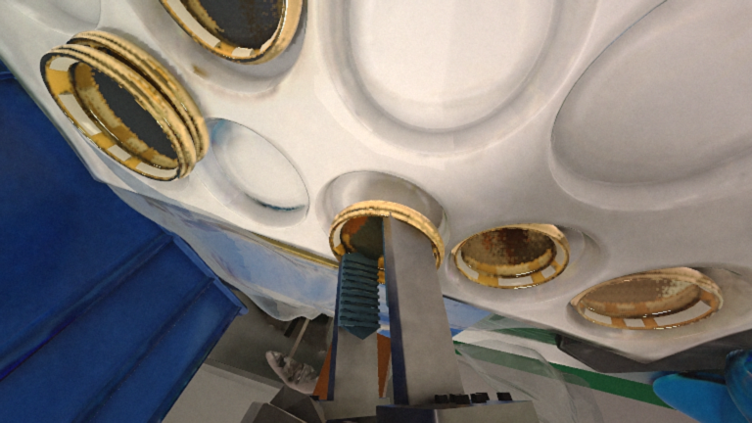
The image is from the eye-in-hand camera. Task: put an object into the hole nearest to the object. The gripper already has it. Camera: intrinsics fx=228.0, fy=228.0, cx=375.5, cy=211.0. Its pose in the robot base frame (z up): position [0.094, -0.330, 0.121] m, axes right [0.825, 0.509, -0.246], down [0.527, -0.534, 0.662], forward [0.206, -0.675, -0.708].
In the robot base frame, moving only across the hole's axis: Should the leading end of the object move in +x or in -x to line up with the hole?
-x

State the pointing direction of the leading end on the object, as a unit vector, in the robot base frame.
[-0.01, -0.01, -1.00]
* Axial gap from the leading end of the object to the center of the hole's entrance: 9.8 mm
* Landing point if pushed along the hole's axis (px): (389, 229)
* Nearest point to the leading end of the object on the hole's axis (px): (375, 238)
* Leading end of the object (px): (386, 241)
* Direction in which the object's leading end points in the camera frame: [0.23, -0.66, 0.71]
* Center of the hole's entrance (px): (378, 227)

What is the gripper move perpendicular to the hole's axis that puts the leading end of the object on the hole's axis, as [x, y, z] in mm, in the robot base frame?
[-5.9, -3.4, 0.0]
